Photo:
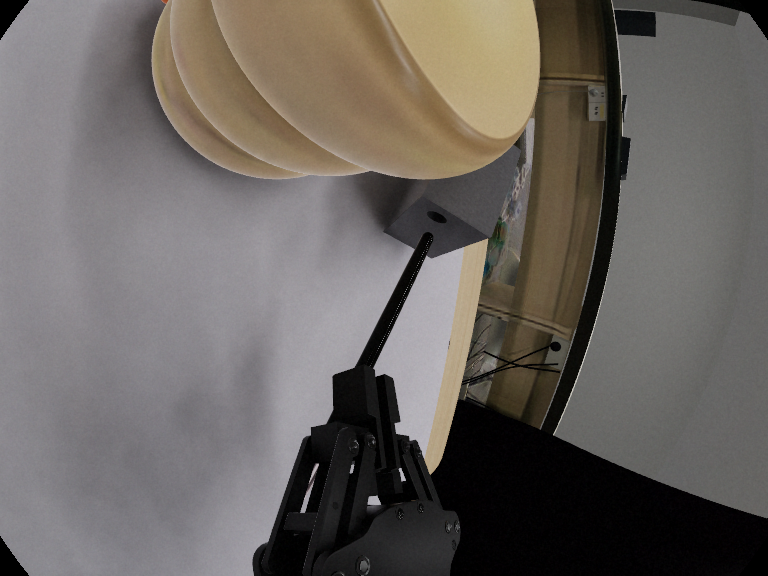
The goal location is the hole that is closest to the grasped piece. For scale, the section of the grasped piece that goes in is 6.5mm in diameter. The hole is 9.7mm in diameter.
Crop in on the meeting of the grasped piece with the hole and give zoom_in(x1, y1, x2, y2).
zoom_in(380, 190, 480, 290)
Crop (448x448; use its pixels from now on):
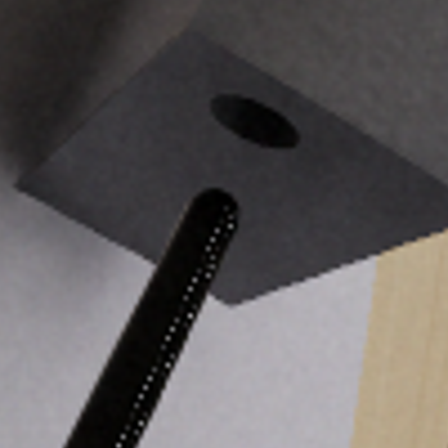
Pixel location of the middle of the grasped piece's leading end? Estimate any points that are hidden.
(223, 193)
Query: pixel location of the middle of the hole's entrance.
(254, 122)
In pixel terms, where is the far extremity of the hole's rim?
(246, 140)
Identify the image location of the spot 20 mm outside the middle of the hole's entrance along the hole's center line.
(174, 296)
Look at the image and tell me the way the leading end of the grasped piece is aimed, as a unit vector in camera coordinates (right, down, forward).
[0.43, -0.86, 0.27]
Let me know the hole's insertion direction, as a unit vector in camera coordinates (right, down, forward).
[0.43, -0.89, 0.15]
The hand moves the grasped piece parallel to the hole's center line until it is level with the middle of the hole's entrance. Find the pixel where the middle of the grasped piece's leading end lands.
(245, 145)
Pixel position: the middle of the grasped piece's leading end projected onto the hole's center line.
(231, 172)
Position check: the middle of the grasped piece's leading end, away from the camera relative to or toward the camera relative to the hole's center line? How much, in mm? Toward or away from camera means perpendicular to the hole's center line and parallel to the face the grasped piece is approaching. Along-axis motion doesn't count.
away, 6.3 mm
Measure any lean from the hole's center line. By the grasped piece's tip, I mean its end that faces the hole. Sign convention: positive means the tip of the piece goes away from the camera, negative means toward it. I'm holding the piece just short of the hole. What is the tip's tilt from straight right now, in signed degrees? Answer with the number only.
8
